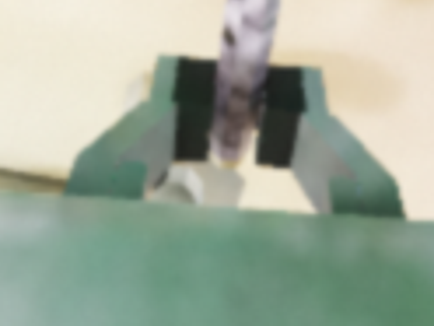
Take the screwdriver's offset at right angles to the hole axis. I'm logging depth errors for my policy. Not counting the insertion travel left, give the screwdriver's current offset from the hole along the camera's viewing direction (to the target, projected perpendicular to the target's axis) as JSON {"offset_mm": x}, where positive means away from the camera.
{"offset_mm": 3}

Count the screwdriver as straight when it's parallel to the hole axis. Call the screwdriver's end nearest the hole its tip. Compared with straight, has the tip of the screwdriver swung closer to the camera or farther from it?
closer

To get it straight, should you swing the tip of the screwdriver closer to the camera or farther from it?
farther

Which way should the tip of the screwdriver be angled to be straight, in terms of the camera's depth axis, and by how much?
Away from the camera, 3°

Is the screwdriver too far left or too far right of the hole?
right

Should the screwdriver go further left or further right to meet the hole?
left

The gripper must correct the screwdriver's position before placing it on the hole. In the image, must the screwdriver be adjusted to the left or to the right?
To the left

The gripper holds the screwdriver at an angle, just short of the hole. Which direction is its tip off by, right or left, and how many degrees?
Right, 7 degrees
